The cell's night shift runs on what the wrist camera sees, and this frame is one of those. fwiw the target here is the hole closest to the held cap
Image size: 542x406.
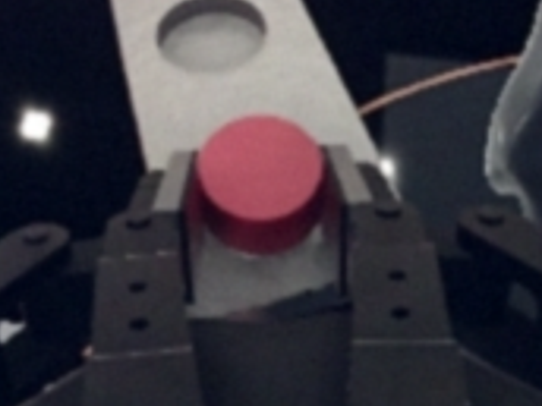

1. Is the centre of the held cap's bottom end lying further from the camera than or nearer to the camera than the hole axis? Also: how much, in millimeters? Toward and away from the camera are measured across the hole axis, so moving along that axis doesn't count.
nearer, 5.9 mm
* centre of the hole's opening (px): [271, 198]
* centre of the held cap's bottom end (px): [261, 198]
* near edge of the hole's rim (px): [274, 261]
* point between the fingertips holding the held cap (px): [261, 194]
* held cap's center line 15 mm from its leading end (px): [260, 167]
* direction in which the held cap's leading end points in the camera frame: [0.01, 0.61, 0.79]
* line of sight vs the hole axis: 29 degrees
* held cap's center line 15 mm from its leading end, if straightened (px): [259, 166]
